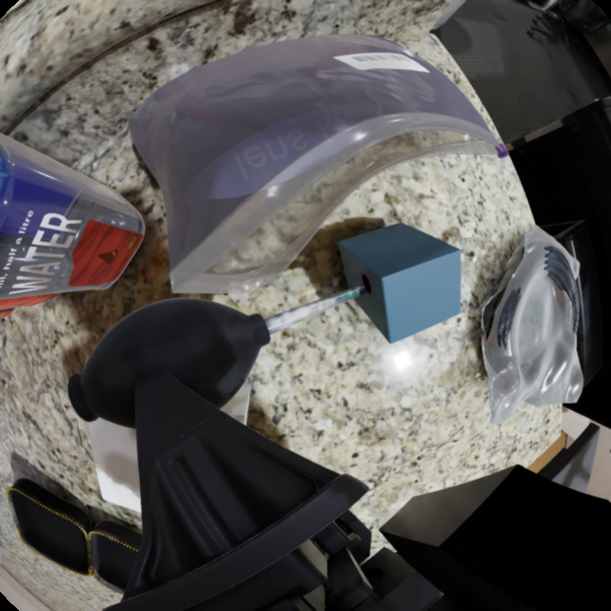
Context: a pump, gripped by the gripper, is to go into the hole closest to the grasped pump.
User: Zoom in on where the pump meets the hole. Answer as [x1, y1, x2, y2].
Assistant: [280, 240, 380, 340]
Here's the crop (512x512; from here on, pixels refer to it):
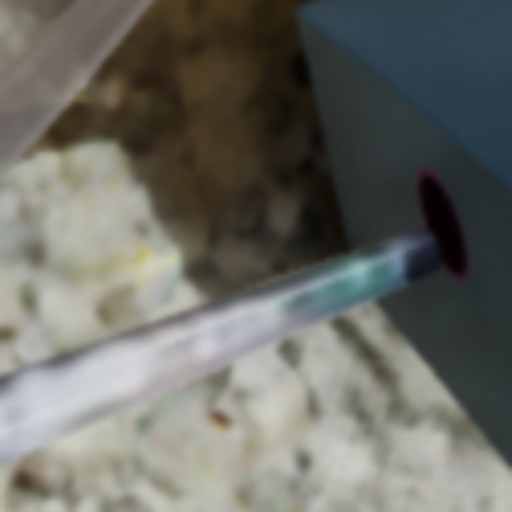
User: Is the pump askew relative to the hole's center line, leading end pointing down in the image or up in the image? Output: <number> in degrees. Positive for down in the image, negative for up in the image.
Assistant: -2
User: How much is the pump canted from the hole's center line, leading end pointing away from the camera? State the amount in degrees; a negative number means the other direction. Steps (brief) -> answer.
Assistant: If it were straight, the pump would be seen about 74° from end-on
It's seen about 59° from end-on
Its back end leans 74 - 59 = 15° towards the camera, so its leading end points away from the camera
So: 15
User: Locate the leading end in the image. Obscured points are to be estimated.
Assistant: [435, 246]
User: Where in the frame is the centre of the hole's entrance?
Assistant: [442, 225]
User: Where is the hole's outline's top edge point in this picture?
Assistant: [423, 173]
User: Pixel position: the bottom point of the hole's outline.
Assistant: [460, 277]
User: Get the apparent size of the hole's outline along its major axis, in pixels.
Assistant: 108
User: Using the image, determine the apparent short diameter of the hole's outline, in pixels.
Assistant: 31
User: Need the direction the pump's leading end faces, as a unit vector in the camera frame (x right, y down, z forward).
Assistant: [0.88, -0.34, 0.32]
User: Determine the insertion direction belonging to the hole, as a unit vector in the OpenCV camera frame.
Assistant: [0.94, -0.34, 0.07]
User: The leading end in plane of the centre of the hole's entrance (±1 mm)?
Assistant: Yes
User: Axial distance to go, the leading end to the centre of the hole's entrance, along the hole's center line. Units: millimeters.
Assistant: 0.9 mm
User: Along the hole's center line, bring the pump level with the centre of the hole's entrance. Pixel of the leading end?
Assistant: [443, 243]
